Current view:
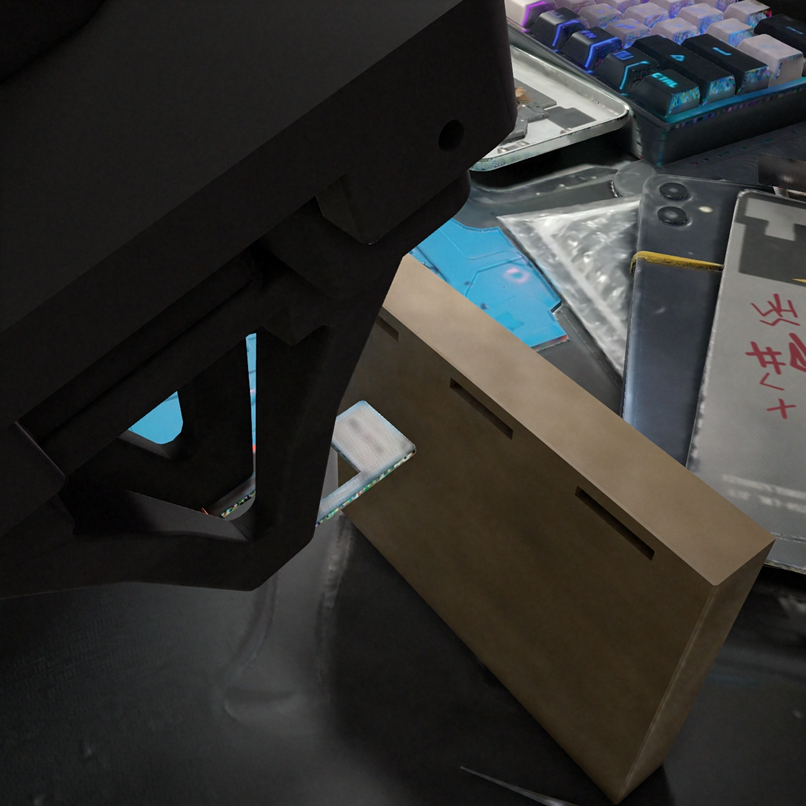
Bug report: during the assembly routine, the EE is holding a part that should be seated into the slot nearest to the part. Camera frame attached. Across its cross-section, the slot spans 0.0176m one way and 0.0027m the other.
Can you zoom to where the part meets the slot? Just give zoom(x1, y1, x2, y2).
zoom(220, 190, 560, 530)
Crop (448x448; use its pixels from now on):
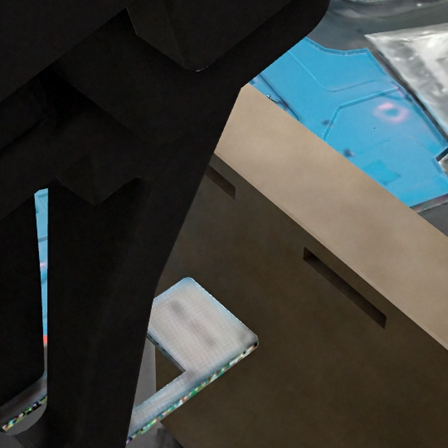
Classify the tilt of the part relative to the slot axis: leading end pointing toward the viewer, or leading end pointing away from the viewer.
toward
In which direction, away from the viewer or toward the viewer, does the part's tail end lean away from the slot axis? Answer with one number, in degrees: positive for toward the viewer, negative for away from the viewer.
-8
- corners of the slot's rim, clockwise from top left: x=304, y=246, x=386, y=316, x=384, y=329, x=303, y=259
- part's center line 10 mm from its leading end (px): x=167, y=347
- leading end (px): x=225, y=308
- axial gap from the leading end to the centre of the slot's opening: 17 mm
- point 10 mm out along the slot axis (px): x=289, y=317
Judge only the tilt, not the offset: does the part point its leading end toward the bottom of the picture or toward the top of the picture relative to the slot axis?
up
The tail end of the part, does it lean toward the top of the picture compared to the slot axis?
no
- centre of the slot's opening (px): x=343, y=286
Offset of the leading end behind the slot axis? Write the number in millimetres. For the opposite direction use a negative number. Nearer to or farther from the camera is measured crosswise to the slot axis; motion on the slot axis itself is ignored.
3
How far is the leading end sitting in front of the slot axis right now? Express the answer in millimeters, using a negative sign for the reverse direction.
-3
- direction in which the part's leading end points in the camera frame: [0.78, -0.53, 0.33]
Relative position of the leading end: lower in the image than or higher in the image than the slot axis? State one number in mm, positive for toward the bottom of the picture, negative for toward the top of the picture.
-5
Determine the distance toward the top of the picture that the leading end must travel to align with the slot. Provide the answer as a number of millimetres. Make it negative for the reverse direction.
-5
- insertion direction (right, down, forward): [0.78, -0.42, 0.46]
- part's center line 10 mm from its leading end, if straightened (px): x=167, y=339
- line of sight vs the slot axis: 59°
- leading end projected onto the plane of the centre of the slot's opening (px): x=315, y=258
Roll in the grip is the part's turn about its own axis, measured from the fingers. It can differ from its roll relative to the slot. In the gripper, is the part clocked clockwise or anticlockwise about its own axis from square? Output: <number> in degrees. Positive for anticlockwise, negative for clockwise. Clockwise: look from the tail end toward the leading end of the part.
-1
